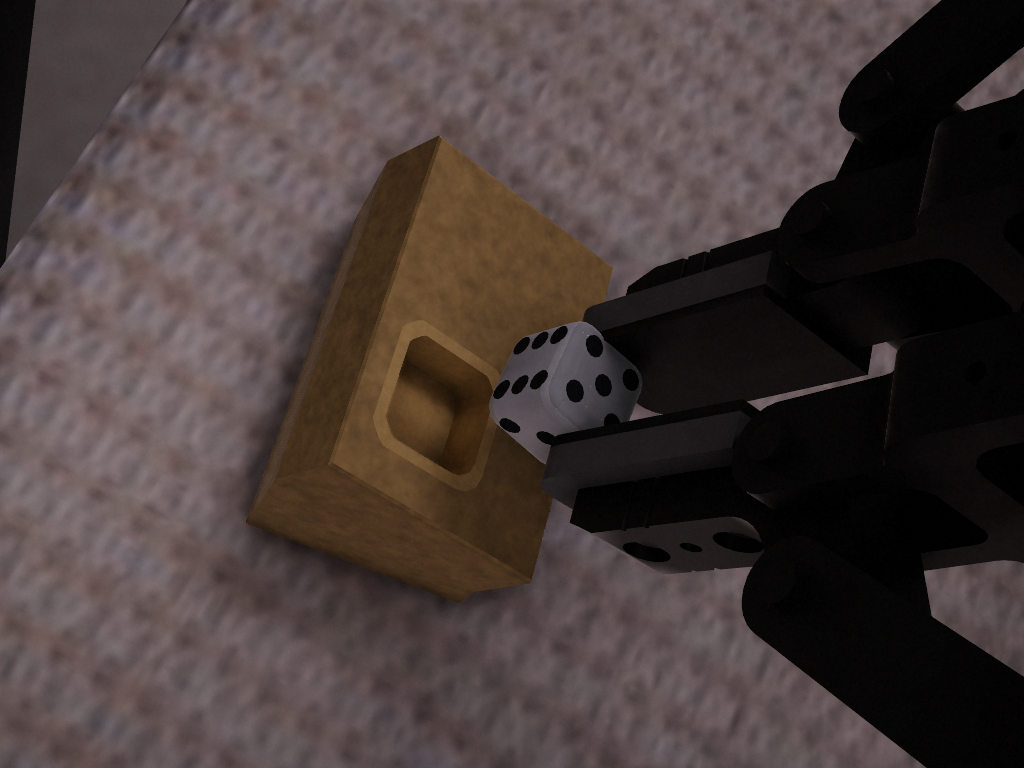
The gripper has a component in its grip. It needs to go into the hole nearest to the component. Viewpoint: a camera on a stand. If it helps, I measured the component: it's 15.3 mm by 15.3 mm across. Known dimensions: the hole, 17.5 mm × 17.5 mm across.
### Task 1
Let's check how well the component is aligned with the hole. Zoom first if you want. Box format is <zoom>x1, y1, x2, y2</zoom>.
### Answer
<zoom>330, 260, 680, 610</zoom>
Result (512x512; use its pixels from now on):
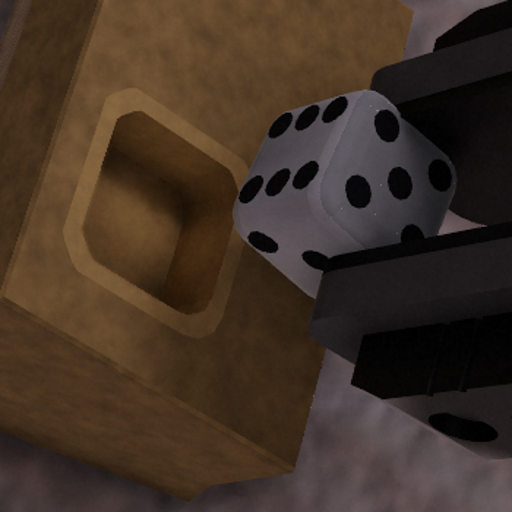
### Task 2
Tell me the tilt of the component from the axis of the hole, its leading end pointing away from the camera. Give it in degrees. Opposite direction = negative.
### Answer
1
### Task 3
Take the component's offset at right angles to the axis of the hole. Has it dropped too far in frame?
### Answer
Yes
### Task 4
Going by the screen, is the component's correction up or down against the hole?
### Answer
The correction is up on the screen.
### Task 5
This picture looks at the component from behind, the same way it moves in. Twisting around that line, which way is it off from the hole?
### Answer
Clockwise.
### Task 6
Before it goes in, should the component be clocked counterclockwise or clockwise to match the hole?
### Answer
counterclockwise
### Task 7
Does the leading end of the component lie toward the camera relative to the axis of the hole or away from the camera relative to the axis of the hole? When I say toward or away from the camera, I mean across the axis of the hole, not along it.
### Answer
Away
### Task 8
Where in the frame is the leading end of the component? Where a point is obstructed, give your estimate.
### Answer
[293, 209]
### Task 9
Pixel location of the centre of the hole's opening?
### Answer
[163, 213]
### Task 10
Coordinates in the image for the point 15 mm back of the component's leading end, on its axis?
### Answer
[398, 183]
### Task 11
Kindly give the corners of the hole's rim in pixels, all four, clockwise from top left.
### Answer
[123, 98], [246, 180], [203, 327], [74, 248]
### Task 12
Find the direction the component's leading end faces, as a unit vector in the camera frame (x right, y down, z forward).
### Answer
[-0.65, 0.17, 0.74]
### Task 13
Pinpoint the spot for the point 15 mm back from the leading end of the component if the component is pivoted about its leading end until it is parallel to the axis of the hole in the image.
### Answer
[399, 180]
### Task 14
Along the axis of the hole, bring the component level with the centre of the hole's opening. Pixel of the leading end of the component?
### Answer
[204, 234]
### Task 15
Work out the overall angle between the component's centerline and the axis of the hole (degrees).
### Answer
2°
